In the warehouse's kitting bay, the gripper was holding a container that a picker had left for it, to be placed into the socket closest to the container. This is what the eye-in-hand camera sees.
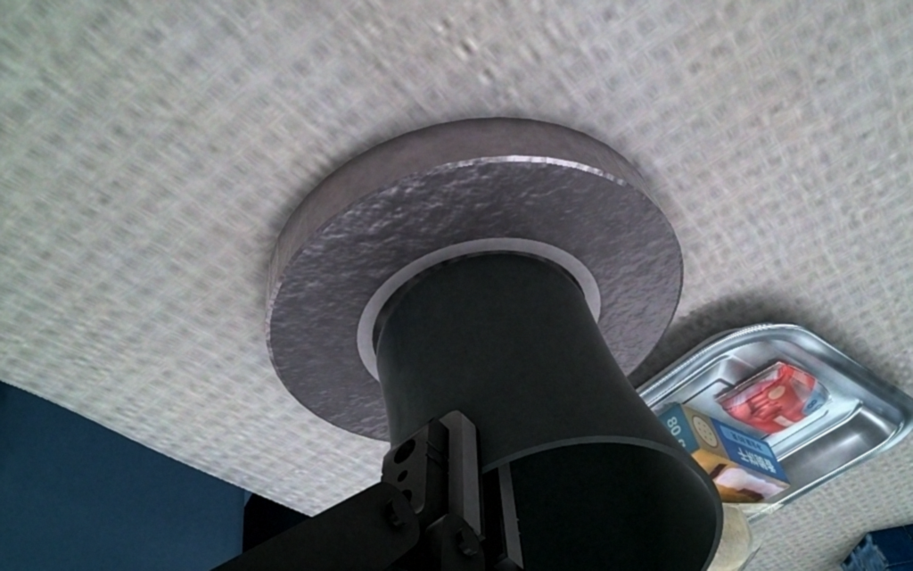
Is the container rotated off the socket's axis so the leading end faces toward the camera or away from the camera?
away
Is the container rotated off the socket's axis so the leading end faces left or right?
left
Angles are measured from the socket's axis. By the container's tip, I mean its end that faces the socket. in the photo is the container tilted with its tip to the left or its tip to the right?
left
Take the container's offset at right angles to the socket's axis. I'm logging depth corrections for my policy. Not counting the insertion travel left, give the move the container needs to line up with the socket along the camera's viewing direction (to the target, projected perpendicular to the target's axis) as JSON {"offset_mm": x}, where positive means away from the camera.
{"offset_mm": 1.2}
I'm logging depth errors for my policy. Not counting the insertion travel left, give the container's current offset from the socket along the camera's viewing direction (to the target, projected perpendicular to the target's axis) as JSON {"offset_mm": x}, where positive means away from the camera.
{"offset_mm": -1.2}
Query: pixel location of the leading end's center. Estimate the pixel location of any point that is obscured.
[485, 347]
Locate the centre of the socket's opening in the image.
[480, 330]
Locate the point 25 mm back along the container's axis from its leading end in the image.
[501, 390]
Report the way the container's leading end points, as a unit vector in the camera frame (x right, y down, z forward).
[-0.19, -0.51, 0.84]
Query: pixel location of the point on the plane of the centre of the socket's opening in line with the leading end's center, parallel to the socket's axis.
[480, 328]
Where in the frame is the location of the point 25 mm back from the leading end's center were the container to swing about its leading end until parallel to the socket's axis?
[499, 402]
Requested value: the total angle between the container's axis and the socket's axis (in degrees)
14°
